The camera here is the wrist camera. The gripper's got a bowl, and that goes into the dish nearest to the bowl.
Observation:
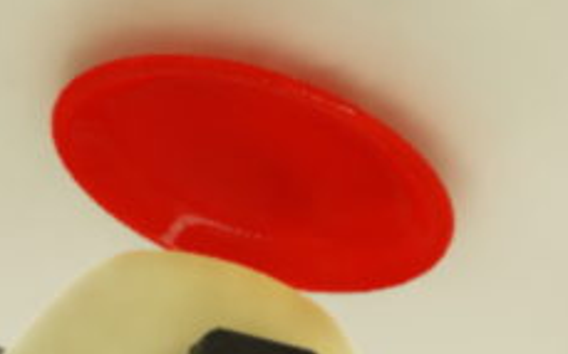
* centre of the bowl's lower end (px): (233, 282)
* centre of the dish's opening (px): (239, 196)
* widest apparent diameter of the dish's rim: 374 px
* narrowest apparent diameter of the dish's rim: 175 px
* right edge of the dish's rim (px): (416, 254)
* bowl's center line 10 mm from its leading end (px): (219, 324)
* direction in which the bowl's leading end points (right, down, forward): [0.32, -0.90, 0.28]
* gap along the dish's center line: 22.8 mm
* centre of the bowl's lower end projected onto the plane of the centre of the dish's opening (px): (261, 196)
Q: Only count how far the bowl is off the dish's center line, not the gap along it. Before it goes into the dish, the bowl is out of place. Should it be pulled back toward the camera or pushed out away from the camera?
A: Pushed out
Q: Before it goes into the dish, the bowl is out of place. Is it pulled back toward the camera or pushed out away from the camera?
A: Pulled back
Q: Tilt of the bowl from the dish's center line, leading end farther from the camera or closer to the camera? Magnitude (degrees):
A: closer, 5.0 degrees
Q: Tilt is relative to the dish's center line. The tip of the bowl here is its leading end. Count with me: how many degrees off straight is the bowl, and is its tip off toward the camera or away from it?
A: 5.0 degrees, toward the camera.
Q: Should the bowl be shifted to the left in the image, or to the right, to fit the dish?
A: It should be shifted to the left.
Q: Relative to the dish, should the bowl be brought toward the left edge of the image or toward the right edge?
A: It should be brought toward the left edge.
